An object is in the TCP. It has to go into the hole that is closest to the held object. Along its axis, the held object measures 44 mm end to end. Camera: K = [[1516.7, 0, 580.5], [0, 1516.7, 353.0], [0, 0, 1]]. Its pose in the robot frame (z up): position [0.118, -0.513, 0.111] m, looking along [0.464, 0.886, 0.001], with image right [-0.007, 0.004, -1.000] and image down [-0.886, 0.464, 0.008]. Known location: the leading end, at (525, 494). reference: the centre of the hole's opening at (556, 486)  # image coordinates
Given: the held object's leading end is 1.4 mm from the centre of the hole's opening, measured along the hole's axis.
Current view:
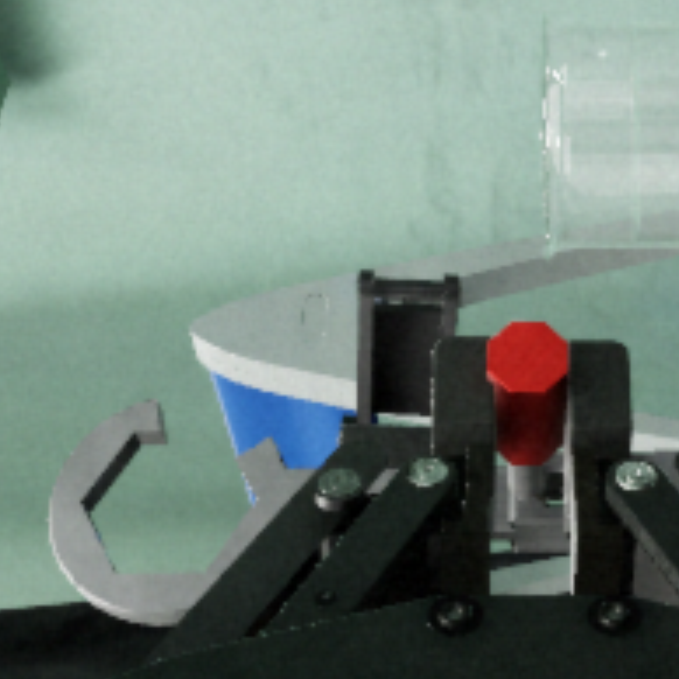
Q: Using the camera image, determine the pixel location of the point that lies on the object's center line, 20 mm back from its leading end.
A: (526, 437)
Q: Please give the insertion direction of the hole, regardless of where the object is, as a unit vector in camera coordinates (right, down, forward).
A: [-0.02, 0.46, 0.89]
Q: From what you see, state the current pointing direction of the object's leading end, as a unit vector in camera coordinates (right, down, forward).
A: [-0.04, 0.47, 0.88]
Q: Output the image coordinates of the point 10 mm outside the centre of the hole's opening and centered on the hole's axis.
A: (557, 459)
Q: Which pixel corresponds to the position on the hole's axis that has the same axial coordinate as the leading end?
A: (556, 482)
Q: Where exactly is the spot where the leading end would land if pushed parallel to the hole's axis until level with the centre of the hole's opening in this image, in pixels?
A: (525, 497)
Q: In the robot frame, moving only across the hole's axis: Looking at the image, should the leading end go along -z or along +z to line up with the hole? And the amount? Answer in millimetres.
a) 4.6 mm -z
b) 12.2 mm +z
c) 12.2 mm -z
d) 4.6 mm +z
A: a
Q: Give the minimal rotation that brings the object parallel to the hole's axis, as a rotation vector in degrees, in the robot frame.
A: [-1, 0, 0]
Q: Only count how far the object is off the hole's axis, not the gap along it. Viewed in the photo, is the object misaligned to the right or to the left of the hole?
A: Left
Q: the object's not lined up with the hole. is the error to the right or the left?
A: to the left
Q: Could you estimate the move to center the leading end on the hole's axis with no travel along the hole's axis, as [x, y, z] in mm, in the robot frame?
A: [1.9, 0.1, -4.6]
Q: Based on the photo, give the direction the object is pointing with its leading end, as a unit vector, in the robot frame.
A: [0.00, 1.00, 0.04]
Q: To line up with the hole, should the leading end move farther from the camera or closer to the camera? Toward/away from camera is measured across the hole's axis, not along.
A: Farther
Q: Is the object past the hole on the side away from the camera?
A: No
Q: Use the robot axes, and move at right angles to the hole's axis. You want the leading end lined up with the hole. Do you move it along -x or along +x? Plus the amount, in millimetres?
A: 1.9 mm +x
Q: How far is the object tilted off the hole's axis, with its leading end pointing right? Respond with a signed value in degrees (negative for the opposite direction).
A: -0.8
